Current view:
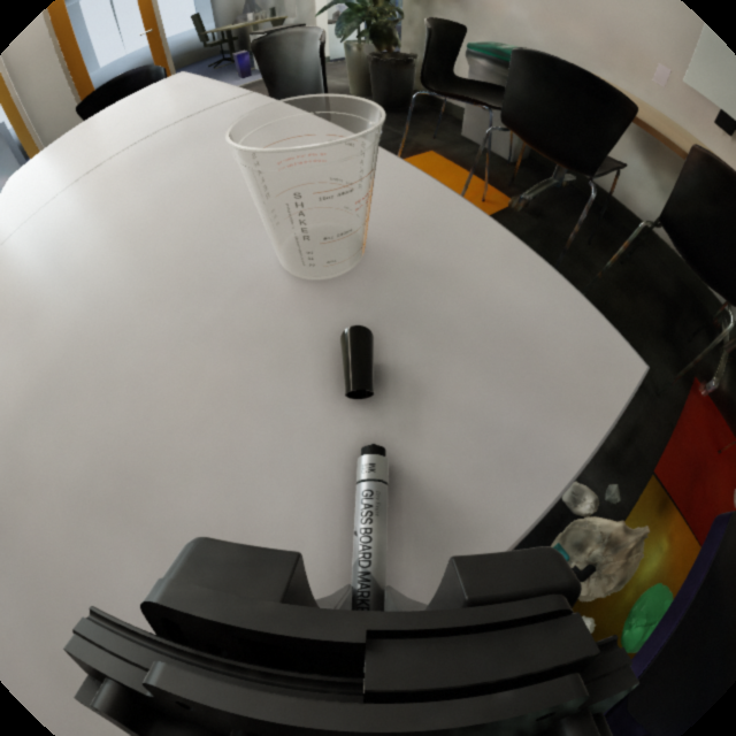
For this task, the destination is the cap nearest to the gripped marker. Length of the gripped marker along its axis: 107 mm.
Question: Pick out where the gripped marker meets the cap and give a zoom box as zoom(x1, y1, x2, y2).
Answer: zoom(290, 320, 470, 500)
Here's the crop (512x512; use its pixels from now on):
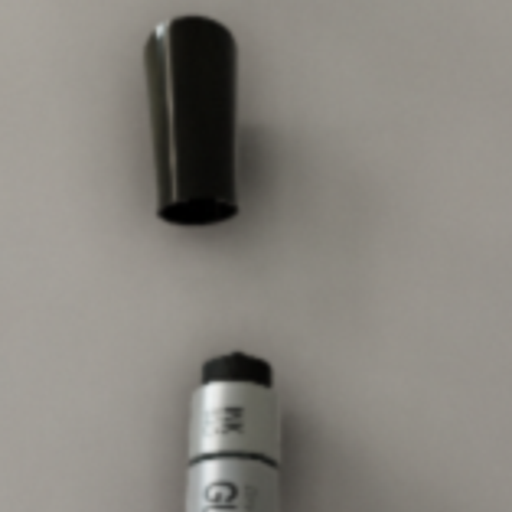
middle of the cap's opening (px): (197, 212)
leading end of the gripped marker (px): (237, 351)
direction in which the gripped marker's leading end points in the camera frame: [0.04, -0.78, 0.62]
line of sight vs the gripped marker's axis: 65°
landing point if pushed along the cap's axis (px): (229, 214)
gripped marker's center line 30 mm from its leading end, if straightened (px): (247, 509)
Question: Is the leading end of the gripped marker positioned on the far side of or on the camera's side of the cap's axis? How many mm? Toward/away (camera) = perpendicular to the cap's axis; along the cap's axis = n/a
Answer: far side, 2.4 mm
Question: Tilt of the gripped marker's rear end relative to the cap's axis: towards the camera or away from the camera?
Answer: towards
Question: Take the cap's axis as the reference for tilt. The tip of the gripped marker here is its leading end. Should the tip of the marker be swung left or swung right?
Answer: It should be swung left.
